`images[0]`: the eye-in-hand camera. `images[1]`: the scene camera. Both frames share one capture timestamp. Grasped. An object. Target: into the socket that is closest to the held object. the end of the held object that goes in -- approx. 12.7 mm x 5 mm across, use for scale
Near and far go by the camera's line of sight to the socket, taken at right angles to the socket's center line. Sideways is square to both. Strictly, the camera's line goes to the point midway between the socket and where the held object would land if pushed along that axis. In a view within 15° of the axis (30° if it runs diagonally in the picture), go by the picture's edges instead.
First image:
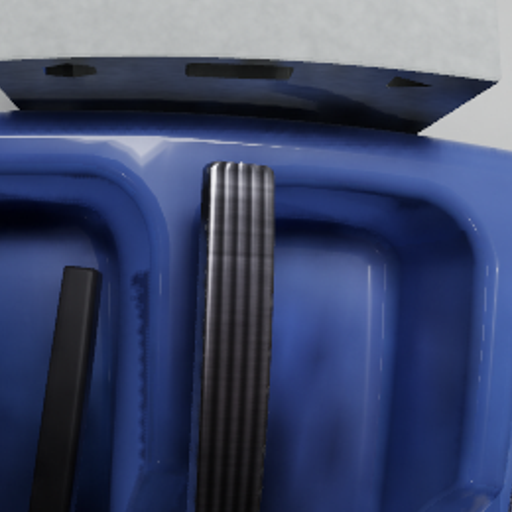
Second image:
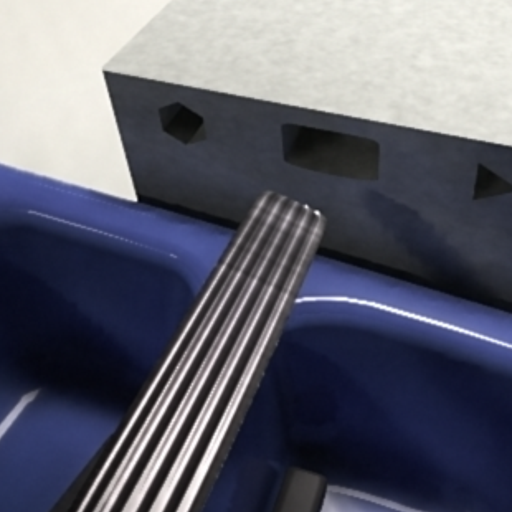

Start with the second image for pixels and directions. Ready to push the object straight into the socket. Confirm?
Not yet. Twist the object 19 deg counterclockwise, as seen from its rear end. Then slide it straight in.
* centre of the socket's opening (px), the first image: [239, 71]
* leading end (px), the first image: [238, 164]
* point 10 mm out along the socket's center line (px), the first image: [240, 127]
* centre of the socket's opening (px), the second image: [330, 153]
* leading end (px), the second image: [293, 210]
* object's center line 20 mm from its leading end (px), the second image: [240, 311]
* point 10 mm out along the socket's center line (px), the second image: [311, 190]
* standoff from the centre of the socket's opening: 16.8 mm
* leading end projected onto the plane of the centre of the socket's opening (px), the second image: [326, 144]
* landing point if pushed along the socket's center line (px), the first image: [236, 68]
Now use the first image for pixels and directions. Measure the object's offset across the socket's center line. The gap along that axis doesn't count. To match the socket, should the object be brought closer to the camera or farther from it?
Farther
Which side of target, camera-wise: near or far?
Near.
